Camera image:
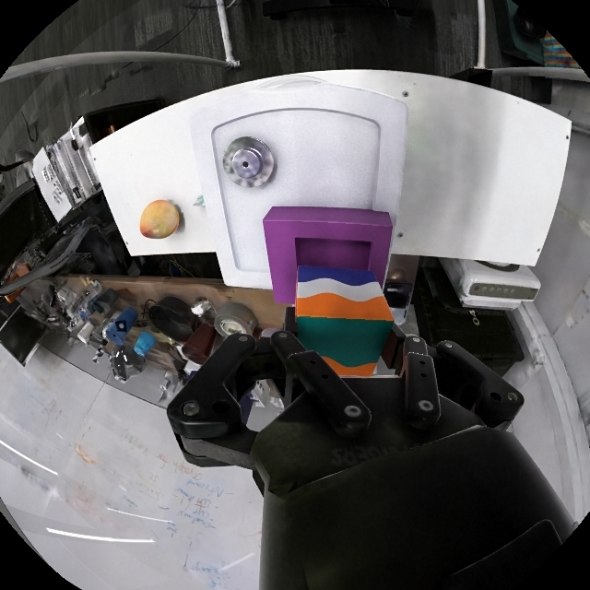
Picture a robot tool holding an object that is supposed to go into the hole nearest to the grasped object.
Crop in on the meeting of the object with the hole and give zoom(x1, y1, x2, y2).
zoom(240, 210, 460, 430)
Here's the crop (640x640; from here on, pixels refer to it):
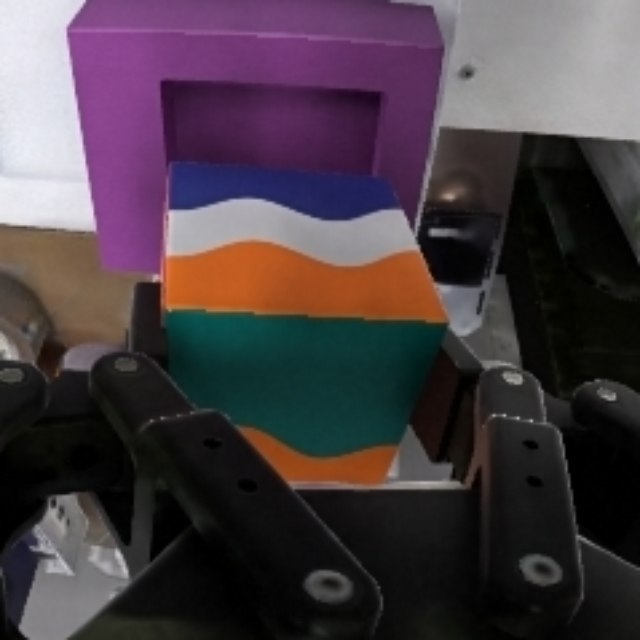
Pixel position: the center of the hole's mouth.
(270, 178)
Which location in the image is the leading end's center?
(266, 258)
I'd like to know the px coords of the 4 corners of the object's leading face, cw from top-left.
(168, 158), (389, 175), (345, 340), (156, 331)
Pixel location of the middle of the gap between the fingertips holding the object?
(278, 322)
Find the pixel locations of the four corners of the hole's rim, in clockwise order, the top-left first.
(159, 79), (388, 92), (364, 265), (172, 250)
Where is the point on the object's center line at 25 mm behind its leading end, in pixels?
(275, 319)
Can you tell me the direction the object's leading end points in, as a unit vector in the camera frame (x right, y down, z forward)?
[0.03, -0.58, 0.82]
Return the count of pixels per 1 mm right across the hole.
3.4
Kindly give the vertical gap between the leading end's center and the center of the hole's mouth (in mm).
27.4
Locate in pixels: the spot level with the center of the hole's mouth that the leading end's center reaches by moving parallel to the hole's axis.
(274, 197)
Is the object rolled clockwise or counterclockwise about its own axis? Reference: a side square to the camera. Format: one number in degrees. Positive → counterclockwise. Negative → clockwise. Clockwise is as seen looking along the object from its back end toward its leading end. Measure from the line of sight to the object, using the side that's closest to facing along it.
-15
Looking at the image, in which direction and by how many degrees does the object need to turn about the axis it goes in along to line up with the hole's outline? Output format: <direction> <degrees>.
counterclockwise 6
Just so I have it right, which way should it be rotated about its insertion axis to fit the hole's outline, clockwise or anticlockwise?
Anticlockwise
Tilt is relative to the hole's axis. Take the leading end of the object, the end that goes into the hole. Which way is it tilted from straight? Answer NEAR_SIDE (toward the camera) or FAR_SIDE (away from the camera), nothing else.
FAR_SIDE
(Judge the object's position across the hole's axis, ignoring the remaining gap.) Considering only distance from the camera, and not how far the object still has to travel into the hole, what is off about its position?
It is too far from the camera
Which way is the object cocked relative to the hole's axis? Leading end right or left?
Left
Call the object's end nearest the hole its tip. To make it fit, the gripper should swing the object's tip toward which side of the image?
Right
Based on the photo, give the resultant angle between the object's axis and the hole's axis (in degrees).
12
